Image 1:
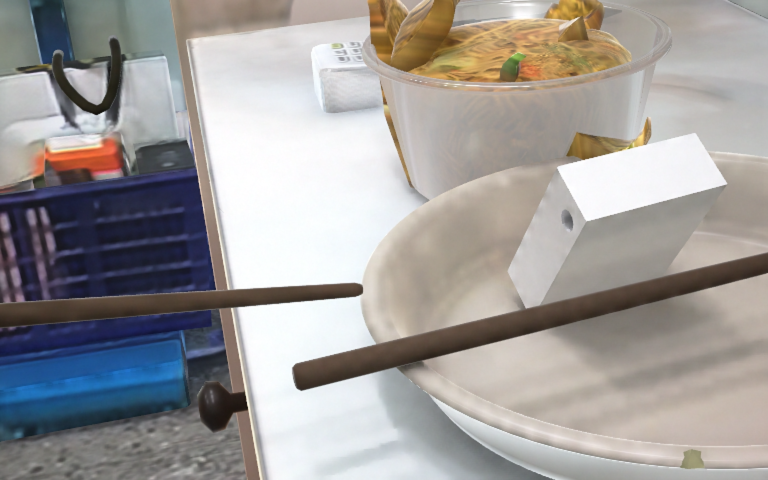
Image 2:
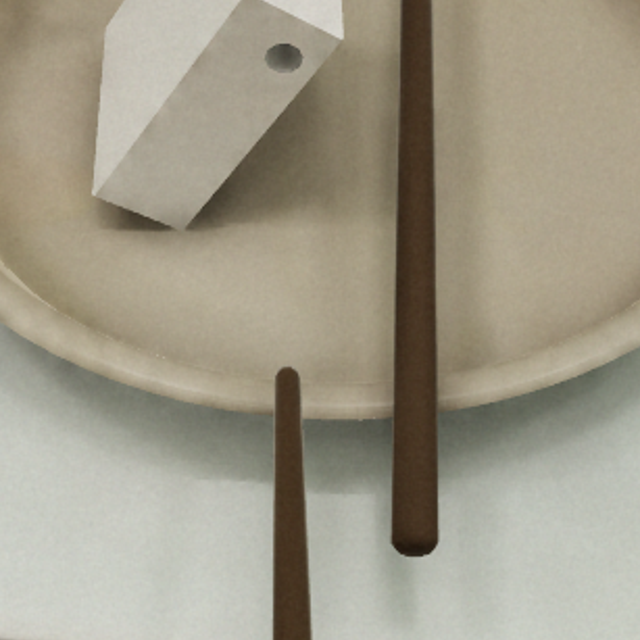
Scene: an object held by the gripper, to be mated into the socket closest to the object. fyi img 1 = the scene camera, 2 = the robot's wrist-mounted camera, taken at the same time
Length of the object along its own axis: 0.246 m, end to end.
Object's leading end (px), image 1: x=361, y=289
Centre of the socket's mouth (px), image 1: x=567, y=220
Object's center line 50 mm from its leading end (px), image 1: x=188, y=301
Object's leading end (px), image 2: x=287, y=371
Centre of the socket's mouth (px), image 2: x=283, y=58
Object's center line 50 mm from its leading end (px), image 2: x=291, y=617
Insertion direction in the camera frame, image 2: [-0.06, -0.84, 0.54]
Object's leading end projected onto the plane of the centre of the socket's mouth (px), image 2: x=282, y=78
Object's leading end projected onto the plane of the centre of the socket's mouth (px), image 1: x=566, y=234

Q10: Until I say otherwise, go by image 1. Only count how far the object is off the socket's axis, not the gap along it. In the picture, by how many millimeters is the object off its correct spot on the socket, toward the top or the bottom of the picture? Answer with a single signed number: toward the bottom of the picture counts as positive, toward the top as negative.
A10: +3.9 mm

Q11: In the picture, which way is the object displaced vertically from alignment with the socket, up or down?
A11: Down

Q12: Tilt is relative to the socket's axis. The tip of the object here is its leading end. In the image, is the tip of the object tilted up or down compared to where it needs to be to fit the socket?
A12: down

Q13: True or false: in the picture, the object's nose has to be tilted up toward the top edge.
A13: True

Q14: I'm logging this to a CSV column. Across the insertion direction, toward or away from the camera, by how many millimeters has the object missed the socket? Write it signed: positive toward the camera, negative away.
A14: -2.7

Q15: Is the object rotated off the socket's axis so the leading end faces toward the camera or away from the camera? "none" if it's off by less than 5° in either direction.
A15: Away

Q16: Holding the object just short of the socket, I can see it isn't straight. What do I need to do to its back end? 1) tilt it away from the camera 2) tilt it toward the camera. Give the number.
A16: 1

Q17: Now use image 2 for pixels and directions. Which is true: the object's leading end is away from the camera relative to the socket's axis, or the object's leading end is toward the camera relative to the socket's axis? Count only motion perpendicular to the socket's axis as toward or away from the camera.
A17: Away

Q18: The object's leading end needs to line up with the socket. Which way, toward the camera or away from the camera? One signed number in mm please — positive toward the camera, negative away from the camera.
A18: 4.8
